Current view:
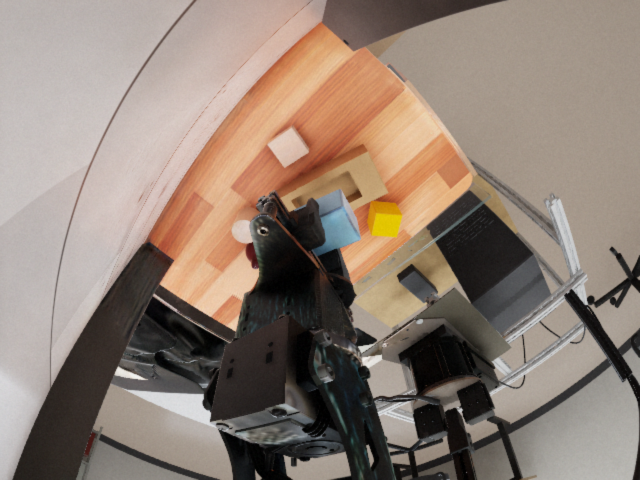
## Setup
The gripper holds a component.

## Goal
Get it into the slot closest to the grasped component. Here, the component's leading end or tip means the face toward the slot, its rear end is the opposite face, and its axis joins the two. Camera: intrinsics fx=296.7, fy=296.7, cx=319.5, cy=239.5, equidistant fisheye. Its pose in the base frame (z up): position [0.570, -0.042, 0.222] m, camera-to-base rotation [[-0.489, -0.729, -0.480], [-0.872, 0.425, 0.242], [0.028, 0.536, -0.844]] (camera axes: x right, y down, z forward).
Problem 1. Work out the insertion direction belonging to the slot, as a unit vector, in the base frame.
[0.00, 0.00, -1.00]

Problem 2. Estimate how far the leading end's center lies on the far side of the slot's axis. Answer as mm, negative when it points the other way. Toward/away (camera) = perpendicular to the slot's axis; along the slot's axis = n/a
-16.9

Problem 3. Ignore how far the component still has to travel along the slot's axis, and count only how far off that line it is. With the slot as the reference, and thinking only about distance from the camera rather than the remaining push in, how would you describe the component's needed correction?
Further from the camera

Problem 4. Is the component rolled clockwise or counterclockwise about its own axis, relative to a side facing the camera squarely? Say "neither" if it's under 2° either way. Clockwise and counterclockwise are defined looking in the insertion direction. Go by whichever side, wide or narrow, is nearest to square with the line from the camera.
counterclockwise

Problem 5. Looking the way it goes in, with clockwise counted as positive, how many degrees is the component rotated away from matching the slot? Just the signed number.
+2

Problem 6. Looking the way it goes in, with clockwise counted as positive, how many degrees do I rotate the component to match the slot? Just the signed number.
-2

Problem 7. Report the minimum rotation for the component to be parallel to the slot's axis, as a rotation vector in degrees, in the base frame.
[2, 0, 0]

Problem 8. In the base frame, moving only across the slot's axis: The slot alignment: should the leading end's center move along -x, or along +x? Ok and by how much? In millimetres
-x, 21.2 mm

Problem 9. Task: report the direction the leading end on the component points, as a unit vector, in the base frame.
[0.00, -0.03, -1.00]

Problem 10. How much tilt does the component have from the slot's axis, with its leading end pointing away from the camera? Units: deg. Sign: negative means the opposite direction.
-1

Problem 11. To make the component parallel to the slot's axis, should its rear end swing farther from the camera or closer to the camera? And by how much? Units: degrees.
closer, 1°
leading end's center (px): (311, 220)
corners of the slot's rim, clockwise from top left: (290, 200), (348, 170), (362, 196), (306, 224)
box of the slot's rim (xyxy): [290, 170, 362, 224]
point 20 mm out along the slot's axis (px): (327, 207)
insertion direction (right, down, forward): [-0.03, -0.54, 0.84]
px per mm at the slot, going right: 1.0
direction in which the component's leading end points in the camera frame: [0.00, -0.55, 0.84]
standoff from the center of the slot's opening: 74.0 mm
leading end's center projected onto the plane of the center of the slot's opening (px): (311, 183)
